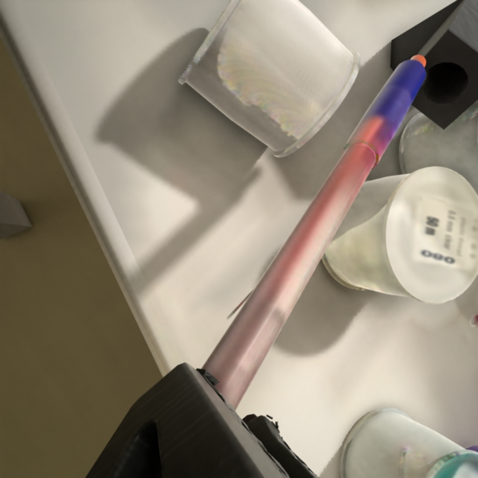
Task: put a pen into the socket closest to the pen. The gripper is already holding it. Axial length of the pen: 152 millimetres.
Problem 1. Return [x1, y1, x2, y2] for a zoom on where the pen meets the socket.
[328, 0, 478, 150]
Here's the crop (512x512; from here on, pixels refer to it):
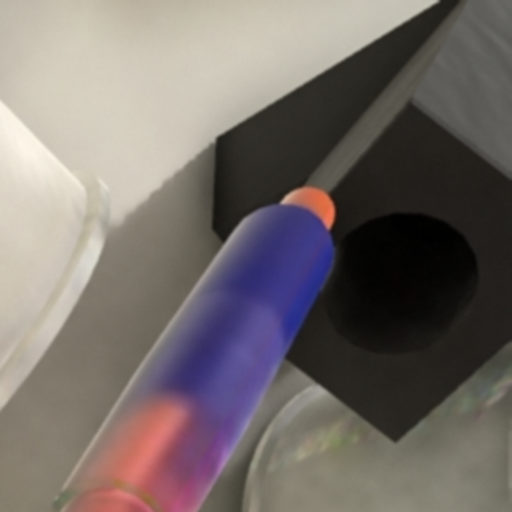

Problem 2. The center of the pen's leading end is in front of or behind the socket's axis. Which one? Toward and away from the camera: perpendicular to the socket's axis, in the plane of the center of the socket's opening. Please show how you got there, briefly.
Leading end at (308, 209), socket at (396, 285)
Gap along the axis ≈ 9.2 mm
Pushed straight in, it lands at (330, 174)
Its miss has a component of 79.5 px toward the viewer
Scale that way ≈ 9.85 px/mm
Offset = 79.5 / 9.85 = 8.1 mm
Answer: In front

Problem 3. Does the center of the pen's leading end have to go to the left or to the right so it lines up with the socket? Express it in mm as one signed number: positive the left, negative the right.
-11.7

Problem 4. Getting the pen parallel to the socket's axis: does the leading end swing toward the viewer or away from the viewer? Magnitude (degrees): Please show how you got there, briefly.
If it were straight, the pen would be seen about 24° from end-on
It's seen about 23° from end-on
Its rear end leans 24 - 23 = 1° toward the viewer, so its leading end points away from the viewer
Answer: Toward, 1°

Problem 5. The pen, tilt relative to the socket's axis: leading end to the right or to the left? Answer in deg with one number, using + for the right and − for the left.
0

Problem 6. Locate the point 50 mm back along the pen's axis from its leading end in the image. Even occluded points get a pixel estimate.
(162, 450)

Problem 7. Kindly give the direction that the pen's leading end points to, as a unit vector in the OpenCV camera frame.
[0.49, -0.65, 0.58]

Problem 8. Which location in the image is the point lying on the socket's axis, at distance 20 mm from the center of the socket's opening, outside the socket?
(354, 371)

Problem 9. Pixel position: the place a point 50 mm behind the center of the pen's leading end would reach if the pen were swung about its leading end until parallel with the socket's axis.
(157, 453)
